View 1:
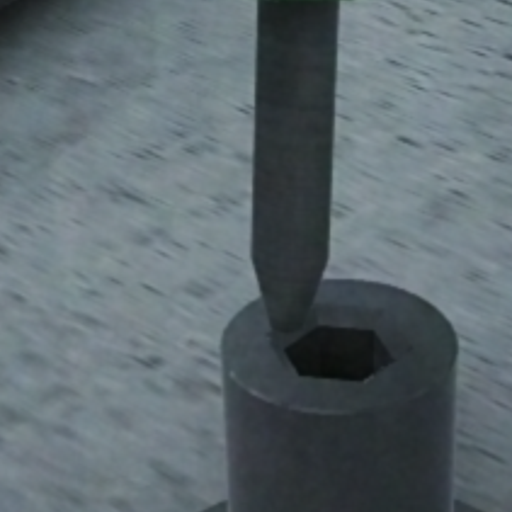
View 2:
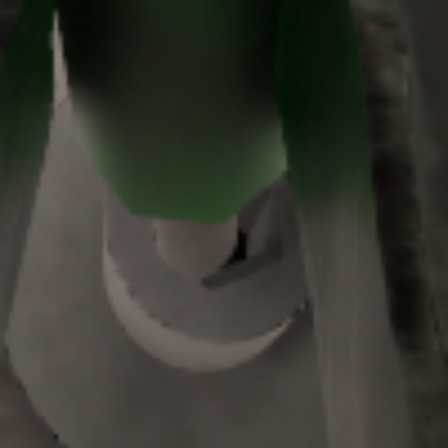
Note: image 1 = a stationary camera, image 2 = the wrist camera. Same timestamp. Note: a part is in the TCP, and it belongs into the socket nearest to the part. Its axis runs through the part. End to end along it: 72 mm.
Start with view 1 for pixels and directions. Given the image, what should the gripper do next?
Tilt the part's tail end 3° to the left and 12° nearer to the camera, pivoting on its bottom. Shift the part 0.46 cm to the right and 0.28 cm further from the camera. Then slide it straight in.
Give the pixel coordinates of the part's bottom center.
[287, 328]
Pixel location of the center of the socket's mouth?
[338, 341]
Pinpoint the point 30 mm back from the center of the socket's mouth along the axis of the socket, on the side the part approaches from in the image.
[335, 48]
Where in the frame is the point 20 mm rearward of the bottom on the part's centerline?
[294, 115]
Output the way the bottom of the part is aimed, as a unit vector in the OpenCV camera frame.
[0.00, 0.92, 0.39]
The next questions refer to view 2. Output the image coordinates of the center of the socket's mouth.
[222, 209]
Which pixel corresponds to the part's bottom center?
[197, 262]
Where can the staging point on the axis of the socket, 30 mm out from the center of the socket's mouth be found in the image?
[245, 149]
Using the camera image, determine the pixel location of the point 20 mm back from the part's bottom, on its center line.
[193, 174]
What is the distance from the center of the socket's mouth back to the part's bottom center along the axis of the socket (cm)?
0.35
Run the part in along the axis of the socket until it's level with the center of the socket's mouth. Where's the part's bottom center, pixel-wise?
[195, 267]
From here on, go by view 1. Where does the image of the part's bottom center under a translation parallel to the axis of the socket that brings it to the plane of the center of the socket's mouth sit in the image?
[288, 360]
